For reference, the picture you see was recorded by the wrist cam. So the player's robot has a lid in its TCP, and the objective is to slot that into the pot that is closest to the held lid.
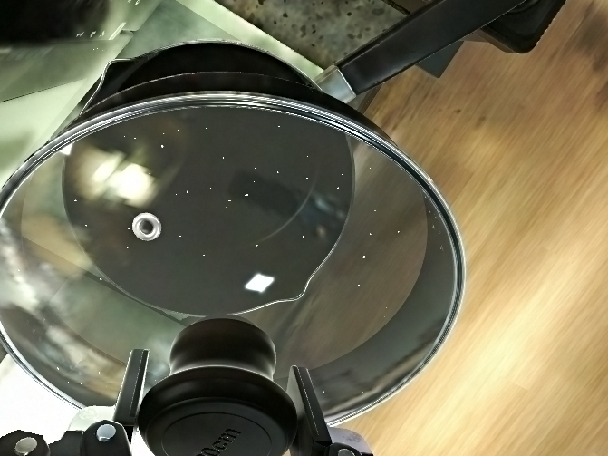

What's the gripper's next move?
Tilt the lid's rear end 16° toward the viewer, pivoting on its leading end. Shift the lid 12 mm to the left. Then push it straight in.

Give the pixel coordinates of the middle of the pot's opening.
(211, 186)

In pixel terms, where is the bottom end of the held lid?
(226, 257)

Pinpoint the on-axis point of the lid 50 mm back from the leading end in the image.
(222, 353)

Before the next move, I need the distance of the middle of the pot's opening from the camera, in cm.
31.7 cm

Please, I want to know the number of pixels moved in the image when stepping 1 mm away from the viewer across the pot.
1.3

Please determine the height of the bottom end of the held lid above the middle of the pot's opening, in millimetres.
96 mm

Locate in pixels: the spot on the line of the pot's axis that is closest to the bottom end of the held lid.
(202, 256)

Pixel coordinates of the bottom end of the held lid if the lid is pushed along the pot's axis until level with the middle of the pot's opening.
(228, 187)
